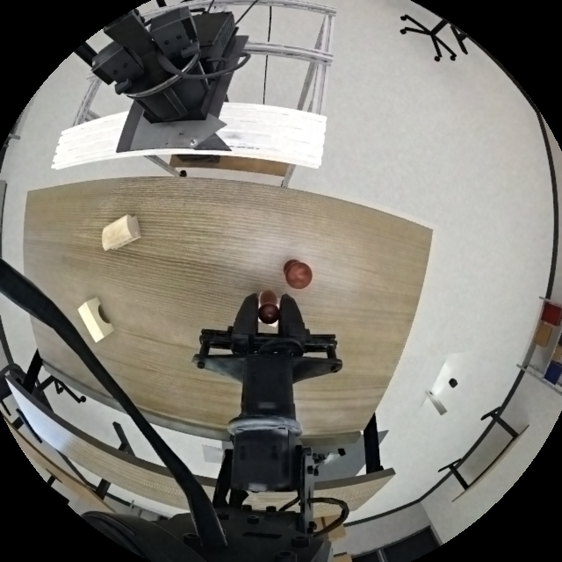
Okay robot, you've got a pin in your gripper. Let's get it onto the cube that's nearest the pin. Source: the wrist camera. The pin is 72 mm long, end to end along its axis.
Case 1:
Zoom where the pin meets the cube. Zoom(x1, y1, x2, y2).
zoom(200, 240, 310, 350)
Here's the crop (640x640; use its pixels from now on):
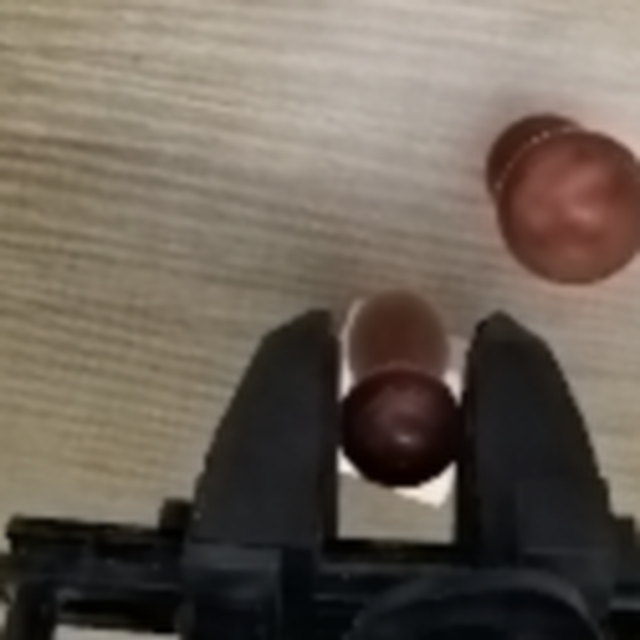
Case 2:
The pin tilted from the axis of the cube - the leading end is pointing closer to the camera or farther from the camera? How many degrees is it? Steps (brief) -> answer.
Leading end at (397, 328)
50 mm back along its center line: (399, 400)
If it were straight, that would be at (402, 415)
The difference has a component of 14.8 px closer to the camera
At about 6.07 px/mm, that's 14.8 / 6.07 = 2.4 mm
Its tail end leans asin(2.4 / 50) = 3° that way, so its leading end points farther from the camera
Answer: farther, 3 deg
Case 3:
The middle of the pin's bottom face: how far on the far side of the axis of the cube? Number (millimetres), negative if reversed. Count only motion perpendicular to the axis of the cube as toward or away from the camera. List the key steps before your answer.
Leading end at (397, 328), cube at (399, 424)
Gap along the axis ≈ 1.2 mm
Pushed straight on, it lands at (397, 327)
Its miss has a component of 97.1 px closer to the camera
Scale that way ≈ 4.82 px/mm
Offset = 97.1 / 4.82 = 20.1 mm
Answer: -20.1
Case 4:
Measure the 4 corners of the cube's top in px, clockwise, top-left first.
(357, 333), (497, 388), (440, 510), (303, 458)
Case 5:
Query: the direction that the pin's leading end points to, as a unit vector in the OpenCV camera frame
[-0.06, -0.15, 0.99]
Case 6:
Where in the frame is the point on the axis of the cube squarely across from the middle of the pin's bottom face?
(399, 426)
